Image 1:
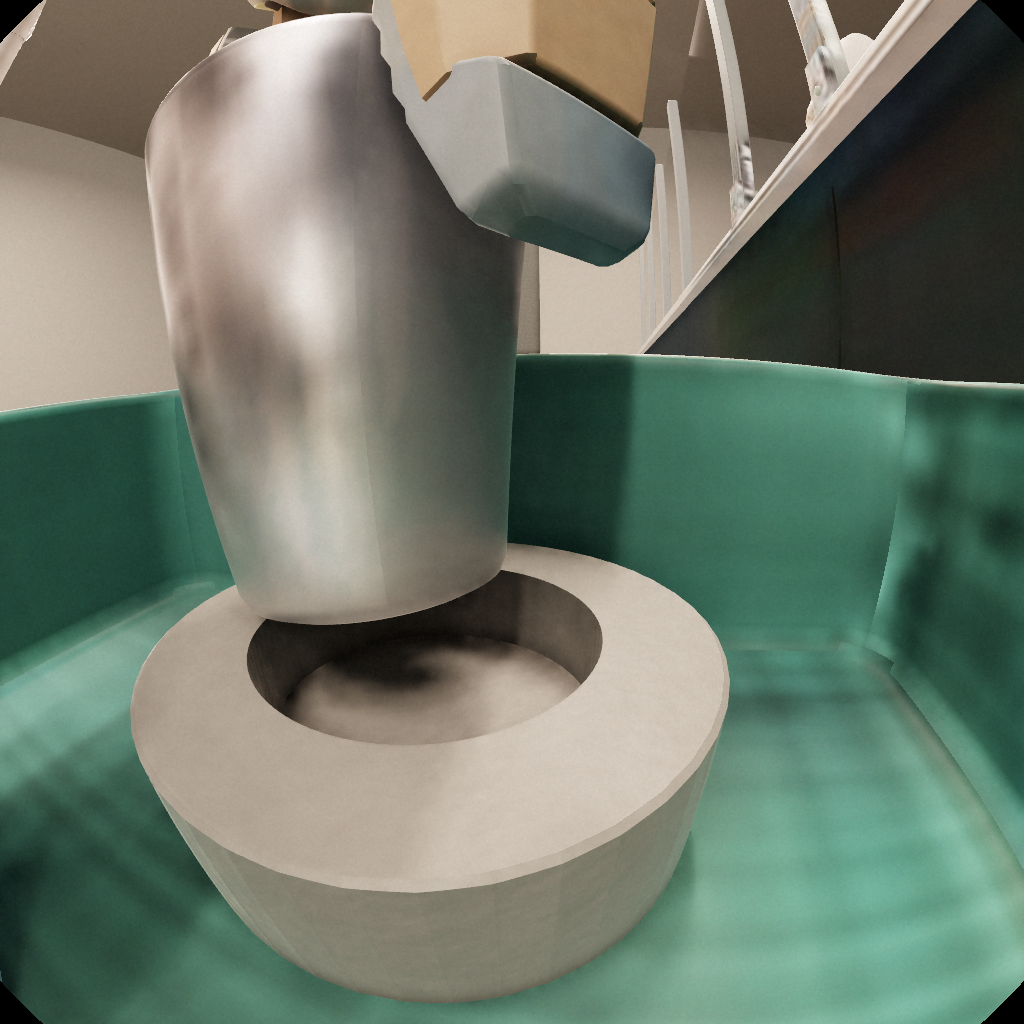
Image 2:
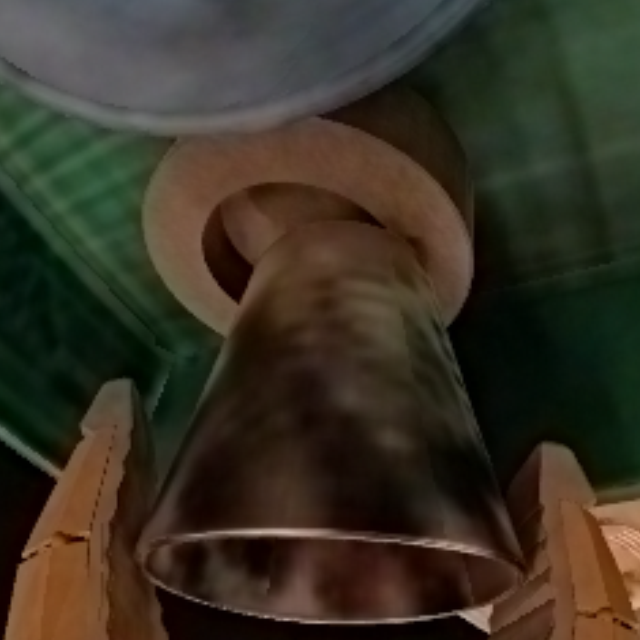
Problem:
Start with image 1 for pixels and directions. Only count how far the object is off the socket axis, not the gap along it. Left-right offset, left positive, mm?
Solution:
6.9 mm

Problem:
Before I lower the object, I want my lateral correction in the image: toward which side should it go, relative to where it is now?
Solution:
The right.

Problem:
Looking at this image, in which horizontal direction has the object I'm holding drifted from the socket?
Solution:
To the left.

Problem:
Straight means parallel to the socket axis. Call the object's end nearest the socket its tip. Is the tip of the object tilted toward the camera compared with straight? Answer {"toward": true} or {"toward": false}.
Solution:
{"toward": true}

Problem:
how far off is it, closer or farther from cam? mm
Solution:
farther, 9.9 mm

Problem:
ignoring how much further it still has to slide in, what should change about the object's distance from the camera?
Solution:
make it closer

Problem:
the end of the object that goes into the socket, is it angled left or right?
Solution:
right

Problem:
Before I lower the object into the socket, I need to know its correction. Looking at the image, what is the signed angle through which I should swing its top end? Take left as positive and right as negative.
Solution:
-4°

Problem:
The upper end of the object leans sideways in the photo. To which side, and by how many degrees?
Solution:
Left, 4°
